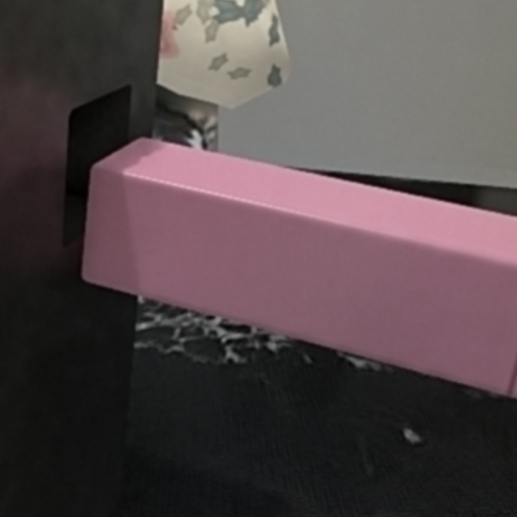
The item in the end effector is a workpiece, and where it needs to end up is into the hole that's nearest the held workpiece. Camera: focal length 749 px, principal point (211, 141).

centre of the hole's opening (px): (99, 161)
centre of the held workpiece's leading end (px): (110, 204)
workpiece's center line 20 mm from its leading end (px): (287, 247)
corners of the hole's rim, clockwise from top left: (69, 110), (132, 82), (123, 202), (61, 250)
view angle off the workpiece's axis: 69°
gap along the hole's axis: 1.6 mm
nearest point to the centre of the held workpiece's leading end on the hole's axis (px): (112, 164)
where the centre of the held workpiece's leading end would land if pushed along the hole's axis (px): (97, 201)
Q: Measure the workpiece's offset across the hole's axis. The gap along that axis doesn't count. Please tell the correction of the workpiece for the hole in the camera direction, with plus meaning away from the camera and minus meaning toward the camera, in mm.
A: -2.1 mm
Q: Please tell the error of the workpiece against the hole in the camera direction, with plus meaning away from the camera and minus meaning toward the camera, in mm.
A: +2.1 mm
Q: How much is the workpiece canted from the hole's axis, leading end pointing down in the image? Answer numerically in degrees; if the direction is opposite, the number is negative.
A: 0
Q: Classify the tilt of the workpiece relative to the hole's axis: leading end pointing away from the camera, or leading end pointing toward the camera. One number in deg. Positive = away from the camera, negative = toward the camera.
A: -1
